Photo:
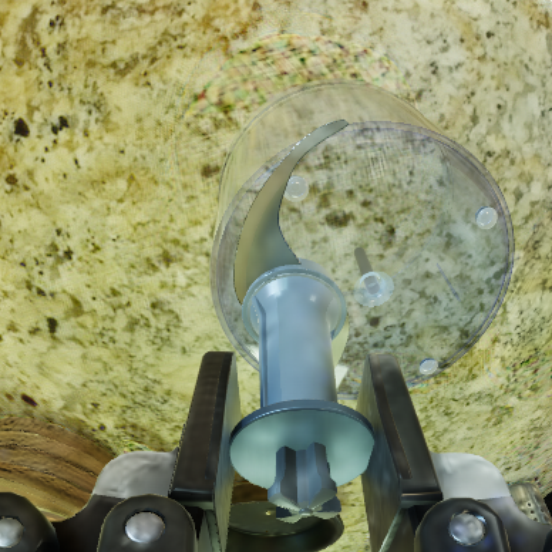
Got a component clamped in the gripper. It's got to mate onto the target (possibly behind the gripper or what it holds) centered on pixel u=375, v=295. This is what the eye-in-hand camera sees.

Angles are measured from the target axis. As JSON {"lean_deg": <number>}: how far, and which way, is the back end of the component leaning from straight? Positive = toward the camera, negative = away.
{"lean_deg": 2}

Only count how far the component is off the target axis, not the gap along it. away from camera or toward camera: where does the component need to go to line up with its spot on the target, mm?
away from camera, 21 mm

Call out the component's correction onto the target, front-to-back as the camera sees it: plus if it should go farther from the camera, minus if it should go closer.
+21 mm

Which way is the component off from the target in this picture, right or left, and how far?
Left, 25 mm
